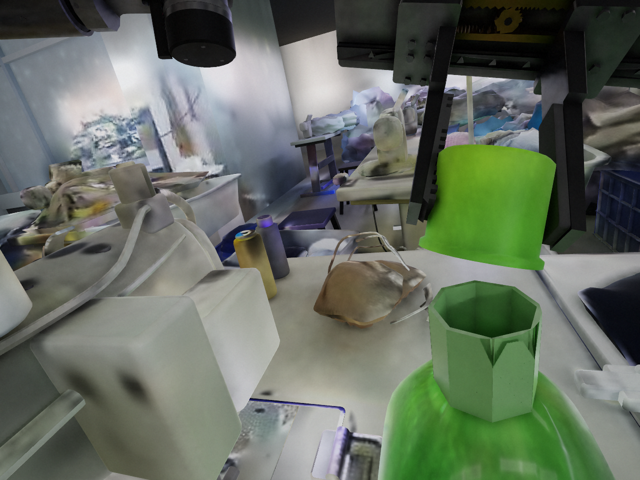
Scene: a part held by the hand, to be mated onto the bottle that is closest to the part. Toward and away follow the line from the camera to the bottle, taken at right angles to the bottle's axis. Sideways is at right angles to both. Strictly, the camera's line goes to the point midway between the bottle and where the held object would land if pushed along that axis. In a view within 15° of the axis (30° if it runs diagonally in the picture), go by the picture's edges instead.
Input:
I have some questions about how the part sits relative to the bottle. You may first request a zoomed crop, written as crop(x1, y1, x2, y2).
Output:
crop(330, 90, 620, 380)
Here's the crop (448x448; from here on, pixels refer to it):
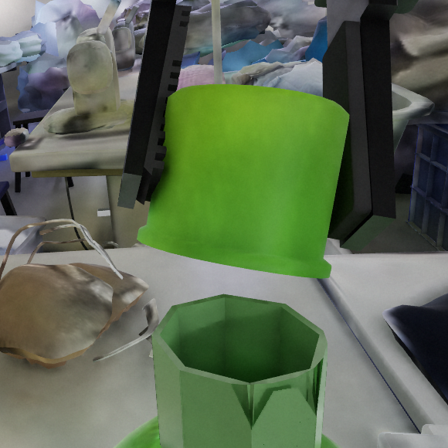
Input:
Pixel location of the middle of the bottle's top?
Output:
[235, 334]
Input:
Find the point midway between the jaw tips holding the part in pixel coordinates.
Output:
[241, 207]
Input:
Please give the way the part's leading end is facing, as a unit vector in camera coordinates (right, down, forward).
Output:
[-0.18, 0.97, 0.13]
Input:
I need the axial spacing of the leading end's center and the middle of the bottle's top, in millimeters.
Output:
9.2
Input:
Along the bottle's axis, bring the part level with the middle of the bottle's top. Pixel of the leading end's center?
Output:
[226, 295]
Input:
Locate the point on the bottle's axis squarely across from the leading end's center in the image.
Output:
[234, 293]
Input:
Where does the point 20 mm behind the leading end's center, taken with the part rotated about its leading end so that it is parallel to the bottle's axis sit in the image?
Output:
[223, 167]
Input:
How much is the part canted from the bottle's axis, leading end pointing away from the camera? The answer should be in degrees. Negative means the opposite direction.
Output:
-21
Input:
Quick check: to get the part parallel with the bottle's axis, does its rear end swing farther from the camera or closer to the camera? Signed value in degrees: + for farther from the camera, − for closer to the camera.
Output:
-21
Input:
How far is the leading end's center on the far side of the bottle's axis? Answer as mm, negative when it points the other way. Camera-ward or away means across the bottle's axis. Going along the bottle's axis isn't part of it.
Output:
14.6
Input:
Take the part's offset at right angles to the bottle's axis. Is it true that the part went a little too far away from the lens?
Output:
Yes
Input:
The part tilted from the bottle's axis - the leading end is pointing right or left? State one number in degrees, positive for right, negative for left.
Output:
-14
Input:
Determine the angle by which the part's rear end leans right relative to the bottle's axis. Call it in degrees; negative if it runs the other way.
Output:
14
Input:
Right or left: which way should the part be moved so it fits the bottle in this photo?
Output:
right
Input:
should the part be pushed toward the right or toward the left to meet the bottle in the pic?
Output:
toward the right
